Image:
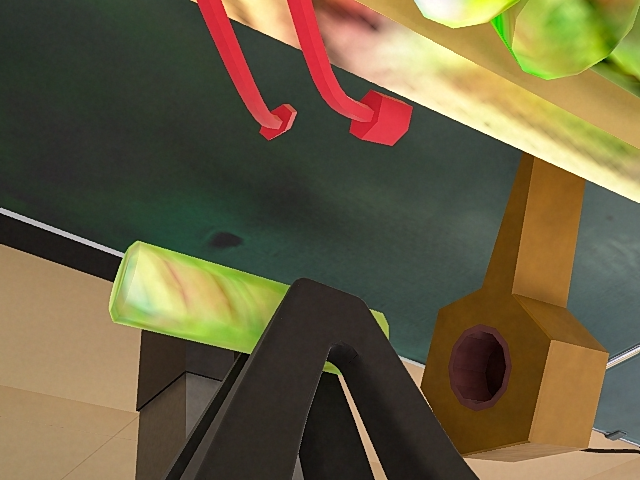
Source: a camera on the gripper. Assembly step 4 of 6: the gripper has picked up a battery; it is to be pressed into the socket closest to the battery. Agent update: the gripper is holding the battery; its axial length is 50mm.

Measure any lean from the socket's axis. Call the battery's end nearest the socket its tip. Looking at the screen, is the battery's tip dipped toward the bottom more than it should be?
Yes
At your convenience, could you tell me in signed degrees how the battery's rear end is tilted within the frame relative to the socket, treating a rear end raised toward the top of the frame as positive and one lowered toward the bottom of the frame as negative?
+3°
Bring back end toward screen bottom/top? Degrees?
Toward screen bottom, 3°
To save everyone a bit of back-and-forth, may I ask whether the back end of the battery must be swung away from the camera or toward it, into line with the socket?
Toward
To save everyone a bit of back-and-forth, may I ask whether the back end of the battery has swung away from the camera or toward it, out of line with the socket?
Away
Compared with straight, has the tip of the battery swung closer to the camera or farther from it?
closer
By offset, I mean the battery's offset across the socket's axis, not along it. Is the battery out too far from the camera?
Yes
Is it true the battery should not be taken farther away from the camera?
Yes
